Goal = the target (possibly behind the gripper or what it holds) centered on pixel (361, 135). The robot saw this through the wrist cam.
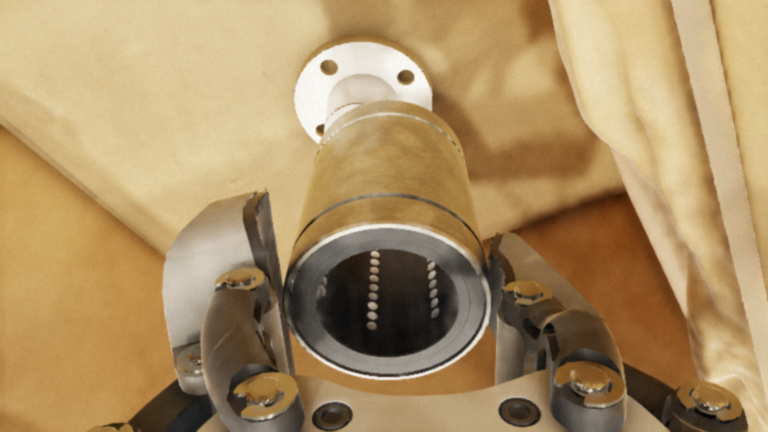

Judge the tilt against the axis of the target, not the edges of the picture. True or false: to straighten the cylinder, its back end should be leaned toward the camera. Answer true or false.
false
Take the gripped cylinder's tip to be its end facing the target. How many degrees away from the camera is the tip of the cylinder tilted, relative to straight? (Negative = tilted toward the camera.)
11°
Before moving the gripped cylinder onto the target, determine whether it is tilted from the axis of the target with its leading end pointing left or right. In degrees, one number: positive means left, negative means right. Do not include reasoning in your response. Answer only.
-1
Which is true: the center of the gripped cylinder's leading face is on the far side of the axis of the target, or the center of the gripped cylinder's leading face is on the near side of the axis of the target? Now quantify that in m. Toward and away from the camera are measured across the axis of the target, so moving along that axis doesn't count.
0.0025 m to the near side
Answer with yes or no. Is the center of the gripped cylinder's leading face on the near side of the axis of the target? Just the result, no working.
yes
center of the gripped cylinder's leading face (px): [389, 169]
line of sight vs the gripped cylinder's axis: 29°
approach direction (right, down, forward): [0.01, -0.69, 0.72]
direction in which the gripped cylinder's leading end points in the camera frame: [0.02, -0.55, 0.84]
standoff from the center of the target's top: 0.0225 m
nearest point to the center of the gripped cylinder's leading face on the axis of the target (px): [358, 174]
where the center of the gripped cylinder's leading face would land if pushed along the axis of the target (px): [389, 131]
